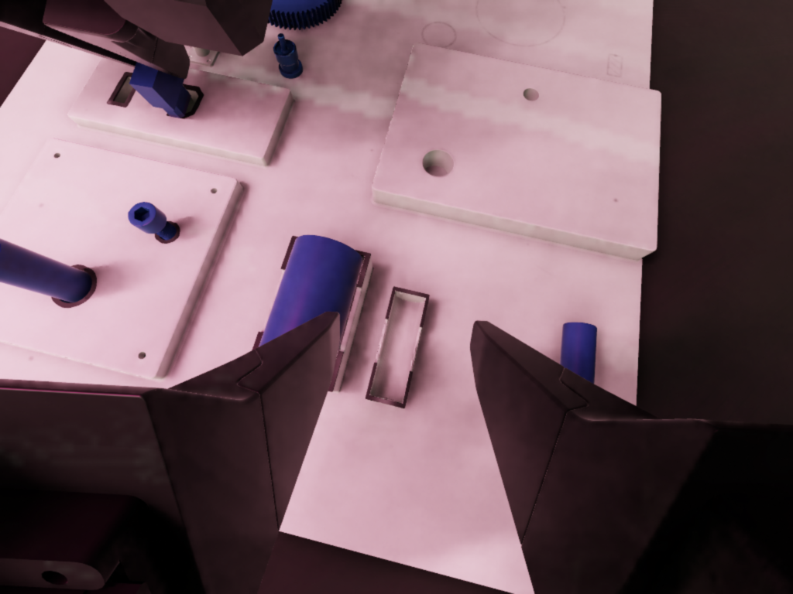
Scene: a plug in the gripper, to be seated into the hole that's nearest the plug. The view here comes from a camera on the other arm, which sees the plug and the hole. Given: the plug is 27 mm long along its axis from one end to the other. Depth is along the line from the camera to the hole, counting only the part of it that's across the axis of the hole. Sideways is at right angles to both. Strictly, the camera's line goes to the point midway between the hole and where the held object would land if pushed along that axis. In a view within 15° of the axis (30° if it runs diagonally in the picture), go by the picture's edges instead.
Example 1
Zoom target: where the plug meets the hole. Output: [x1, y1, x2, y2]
[110, 30, 230, 150]
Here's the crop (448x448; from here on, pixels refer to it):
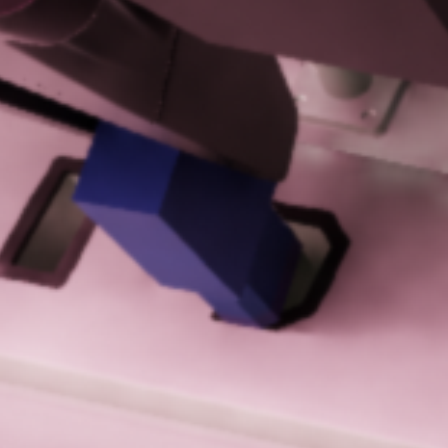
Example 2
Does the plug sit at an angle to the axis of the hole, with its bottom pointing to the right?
yes
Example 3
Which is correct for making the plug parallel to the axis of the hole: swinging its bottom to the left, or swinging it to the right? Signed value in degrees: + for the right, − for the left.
-6
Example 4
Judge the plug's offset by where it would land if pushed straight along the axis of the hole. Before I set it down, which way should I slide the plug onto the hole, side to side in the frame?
Right
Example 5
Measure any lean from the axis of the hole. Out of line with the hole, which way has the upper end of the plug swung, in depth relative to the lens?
Toward the lens
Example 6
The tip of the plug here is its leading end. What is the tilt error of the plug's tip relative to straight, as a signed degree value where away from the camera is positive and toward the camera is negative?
+4°
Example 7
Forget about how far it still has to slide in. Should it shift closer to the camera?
No
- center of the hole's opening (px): [286, 267]
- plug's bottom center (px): [266, 278]
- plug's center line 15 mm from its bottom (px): [198, 203]
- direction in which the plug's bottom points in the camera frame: [0.02, 0.15, 0.99]
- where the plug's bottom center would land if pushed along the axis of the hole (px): [274, 289]
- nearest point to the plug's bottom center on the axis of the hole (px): [278, 256]
